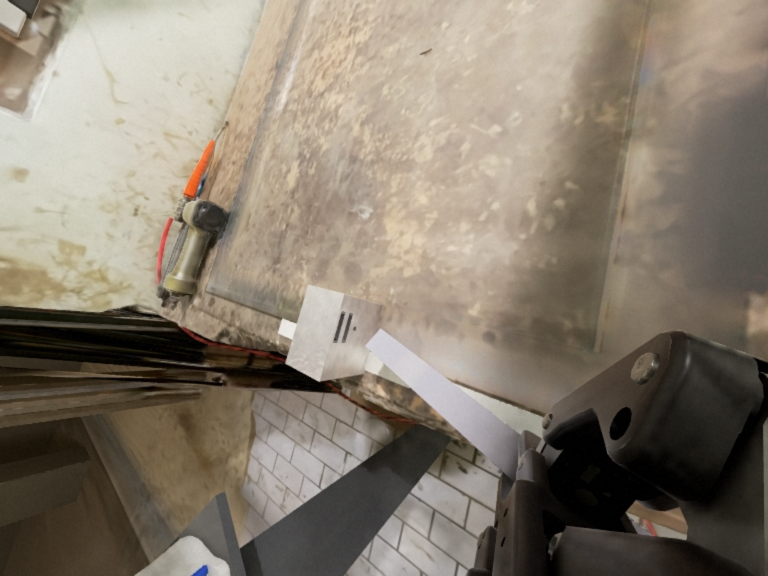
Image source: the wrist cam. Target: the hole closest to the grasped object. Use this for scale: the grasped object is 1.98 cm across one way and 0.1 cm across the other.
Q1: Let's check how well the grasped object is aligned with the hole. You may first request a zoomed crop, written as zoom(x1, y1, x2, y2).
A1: zoom(310, 270, 440, 400)
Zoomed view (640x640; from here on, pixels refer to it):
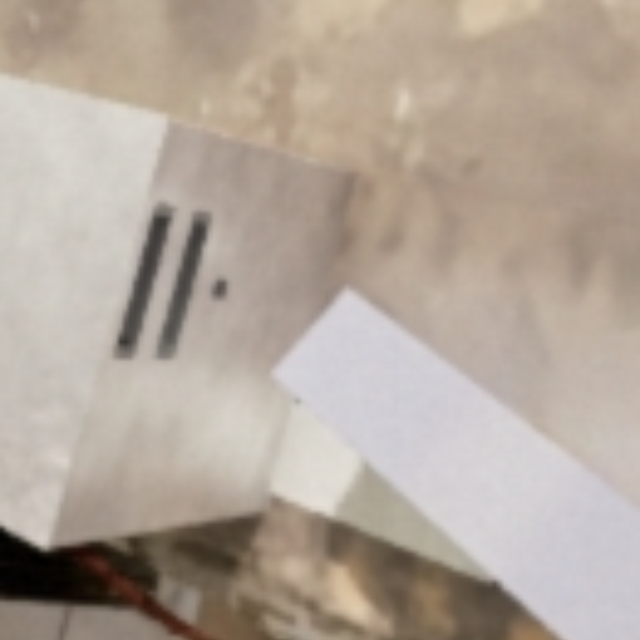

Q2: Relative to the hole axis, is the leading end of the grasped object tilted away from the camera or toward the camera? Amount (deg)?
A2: 13° away

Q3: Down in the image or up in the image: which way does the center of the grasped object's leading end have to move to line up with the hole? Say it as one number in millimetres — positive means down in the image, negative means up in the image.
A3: -0.4

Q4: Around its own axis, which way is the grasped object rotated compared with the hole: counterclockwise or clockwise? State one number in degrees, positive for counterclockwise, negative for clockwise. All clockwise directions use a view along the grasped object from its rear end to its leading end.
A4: -25

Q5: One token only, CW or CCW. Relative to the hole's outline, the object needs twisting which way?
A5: CCW
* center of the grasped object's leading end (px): (310, 331)
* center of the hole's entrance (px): (183, 285)
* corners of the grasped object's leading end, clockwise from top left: (346, 287), (349, 290), (273, 375), (270, 373)
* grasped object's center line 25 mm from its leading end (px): (401, 407)
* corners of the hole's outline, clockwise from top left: (193, 221), (208, 224), (174, 348), (158, 347)
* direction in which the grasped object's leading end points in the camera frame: [-0.61, -0.34, 0.72]
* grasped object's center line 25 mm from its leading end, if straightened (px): (435, 374)
